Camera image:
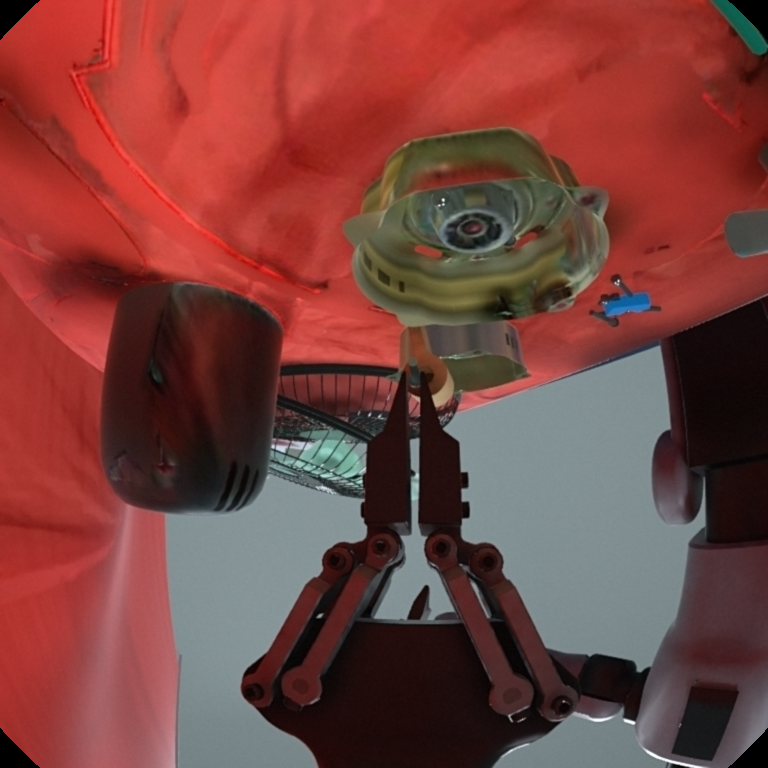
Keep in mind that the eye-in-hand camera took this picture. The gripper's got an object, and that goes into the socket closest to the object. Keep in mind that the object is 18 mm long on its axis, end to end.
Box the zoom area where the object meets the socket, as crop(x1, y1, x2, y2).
crop(370, 330, 470, 430)
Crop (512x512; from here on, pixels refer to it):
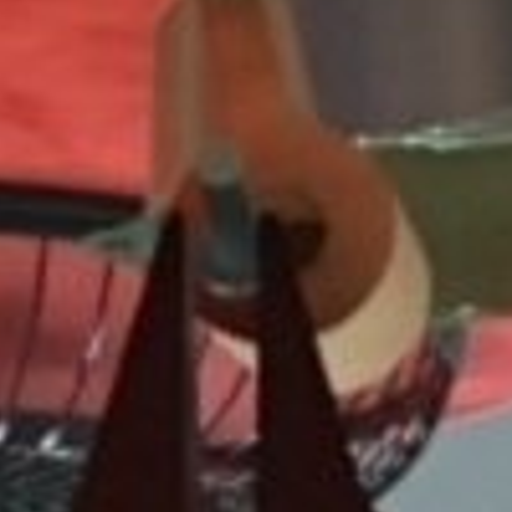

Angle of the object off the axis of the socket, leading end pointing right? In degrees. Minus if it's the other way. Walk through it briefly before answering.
Leading end at [237, 265]
10 mm back along its center line: [227, 211]
If it were straight, that would be at [205, 229]
The difference has a component of 21.6 px right
At about 13.24 px/mm, that's 21.6 / 13.24 = 1.6 mm
Its rear end leans asin(1.6 / 10) = 9° that way, so its leading end points left
Answer: -9

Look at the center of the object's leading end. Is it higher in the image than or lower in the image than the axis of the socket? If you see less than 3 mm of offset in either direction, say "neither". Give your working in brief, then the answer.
Leading end at [237, 265], socket at [278, 230]
Gap along the axis ≈ 4.1 mm
Pushed straight in, it lands at [248, 278]
Its miss has a component of 44.7 px down in the image
Scale that way ≈ 11.88 px/mm
Offset = 44.7 / 11.88 = 3.8 mm
Answer: lower

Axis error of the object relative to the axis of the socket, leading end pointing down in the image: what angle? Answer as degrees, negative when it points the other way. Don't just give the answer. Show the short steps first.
Leading end at [237, 265]
10 mm back along its center line: [227, 211]
If it were straight, that would be at [205, 229]
The difference has a component of 16.7 px up in the image
At about 12.98 px/mm, that's 16.7 / 12.98 = 1.3 mm
Its rear end leans asin(1.3 / 10) = 7° that way, so its leading end points down in the image
Answer: +7
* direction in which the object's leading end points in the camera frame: [0.15, 0.39, 0.91]
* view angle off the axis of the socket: 20°
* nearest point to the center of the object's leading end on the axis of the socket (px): [267, 216]
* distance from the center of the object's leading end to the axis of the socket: 4.6 mm
